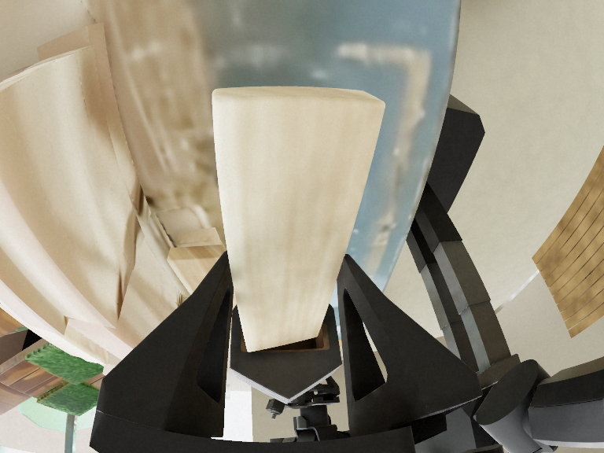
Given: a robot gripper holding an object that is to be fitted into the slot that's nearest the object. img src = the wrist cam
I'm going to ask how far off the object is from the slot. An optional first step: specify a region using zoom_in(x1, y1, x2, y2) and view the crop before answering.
zoom_in(80, 60, 420, 400)
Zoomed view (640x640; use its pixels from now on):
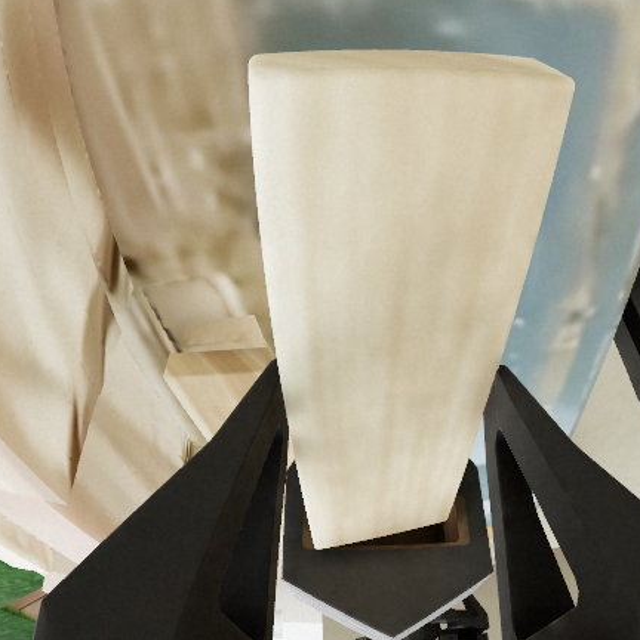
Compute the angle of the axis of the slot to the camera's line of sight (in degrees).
19
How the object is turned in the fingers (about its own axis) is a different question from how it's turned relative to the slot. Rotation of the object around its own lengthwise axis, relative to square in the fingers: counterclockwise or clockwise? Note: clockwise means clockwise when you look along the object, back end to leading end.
counterclockwise
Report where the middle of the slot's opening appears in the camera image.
(385, 522)
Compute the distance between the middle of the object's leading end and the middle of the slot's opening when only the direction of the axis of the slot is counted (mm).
1.9
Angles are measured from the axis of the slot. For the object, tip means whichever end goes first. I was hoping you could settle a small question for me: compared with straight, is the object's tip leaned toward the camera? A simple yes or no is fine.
Yes
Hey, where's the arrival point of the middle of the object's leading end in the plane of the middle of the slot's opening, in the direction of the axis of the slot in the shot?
(378, 521)
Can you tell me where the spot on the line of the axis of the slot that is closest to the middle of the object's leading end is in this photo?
(386, 520)
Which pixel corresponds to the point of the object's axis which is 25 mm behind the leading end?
(380, 488)
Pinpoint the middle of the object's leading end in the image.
(378, 519)
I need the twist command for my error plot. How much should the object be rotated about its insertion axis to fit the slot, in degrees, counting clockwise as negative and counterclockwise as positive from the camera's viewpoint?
-13°
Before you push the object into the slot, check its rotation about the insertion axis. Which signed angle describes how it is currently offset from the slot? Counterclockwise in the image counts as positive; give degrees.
+13°
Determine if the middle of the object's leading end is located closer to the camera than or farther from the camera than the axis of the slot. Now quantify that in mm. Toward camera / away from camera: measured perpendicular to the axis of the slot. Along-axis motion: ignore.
0.1 mm farther
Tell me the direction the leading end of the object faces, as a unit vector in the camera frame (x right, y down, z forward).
[-0.09, 0.74, 0.66]
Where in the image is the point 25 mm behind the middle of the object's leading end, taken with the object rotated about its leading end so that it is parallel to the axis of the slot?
(380, 493)
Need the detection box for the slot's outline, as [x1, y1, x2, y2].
[313, 497, 459, 545]
